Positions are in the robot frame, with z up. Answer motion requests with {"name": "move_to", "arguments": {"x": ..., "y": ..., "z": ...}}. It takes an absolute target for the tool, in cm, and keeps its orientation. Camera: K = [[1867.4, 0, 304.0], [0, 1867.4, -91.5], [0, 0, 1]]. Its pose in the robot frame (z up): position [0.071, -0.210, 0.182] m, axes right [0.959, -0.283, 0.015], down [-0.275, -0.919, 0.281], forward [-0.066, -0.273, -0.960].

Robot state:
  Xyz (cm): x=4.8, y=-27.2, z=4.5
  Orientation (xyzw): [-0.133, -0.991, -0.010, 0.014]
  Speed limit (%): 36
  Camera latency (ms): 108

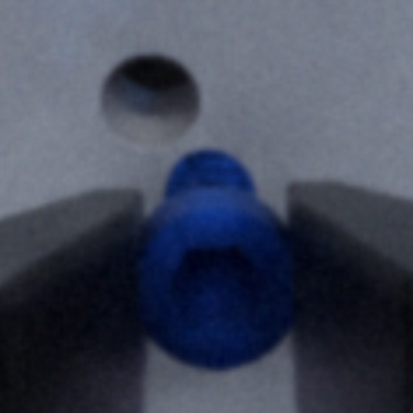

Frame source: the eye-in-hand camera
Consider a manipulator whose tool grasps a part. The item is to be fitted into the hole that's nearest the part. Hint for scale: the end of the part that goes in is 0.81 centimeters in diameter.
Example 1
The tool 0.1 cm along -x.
{"name": "move_to", "arguments": {"x": 4.7, "y": -27.2, "z": 4.5}}
